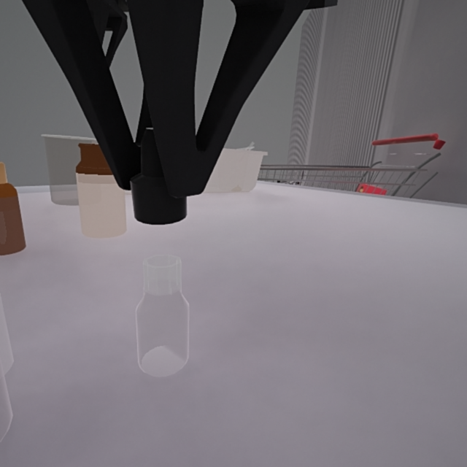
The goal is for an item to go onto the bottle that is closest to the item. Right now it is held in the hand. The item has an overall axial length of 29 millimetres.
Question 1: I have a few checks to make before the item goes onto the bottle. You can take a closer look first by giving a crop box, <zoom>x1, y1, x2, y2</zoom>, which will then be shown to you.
<zoom>70, 120, 280, 330</zoom>
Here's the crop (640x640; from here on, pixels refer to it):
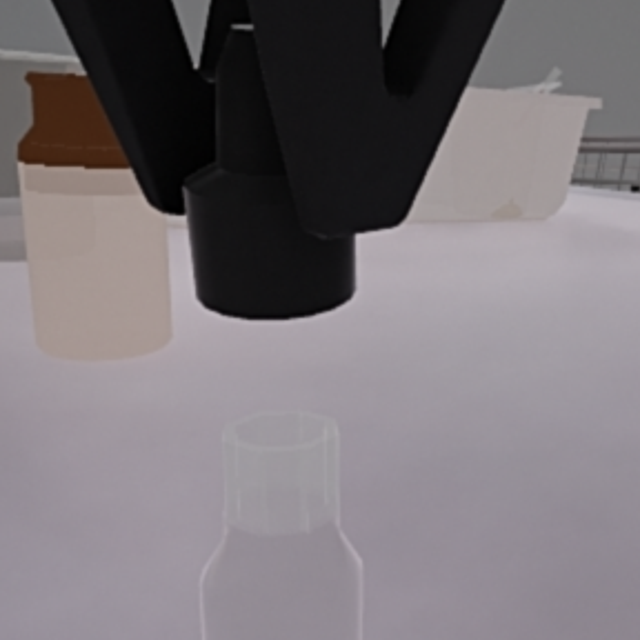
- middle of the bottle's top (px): (280, 428)
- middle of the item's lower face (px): (278, 290)
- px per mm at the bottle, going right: 8.6
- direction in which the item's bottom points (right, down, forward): [-0.04, 0.90, 0.43]
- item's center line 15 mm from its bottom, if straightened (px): (276, 160)
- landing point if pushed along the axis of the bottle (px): (280, 418)
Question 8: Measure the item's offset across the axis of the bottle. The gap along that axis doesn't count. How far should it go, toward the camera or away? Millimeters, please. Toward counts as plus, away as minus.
+3.5 mm
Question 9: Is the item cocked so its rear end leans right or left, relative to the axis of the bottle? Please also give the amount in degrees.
3.3 degrees left
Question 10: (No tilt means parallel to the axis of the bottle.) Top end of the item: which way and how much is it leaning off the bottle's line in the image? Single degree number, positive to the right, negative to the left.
-3.3°
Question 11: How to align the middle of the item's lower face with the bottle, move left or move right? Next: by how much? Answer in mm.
0.0 mm
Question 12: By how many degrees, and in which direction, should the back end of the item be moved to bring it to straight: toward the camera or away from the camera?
9.1°, away from the camera
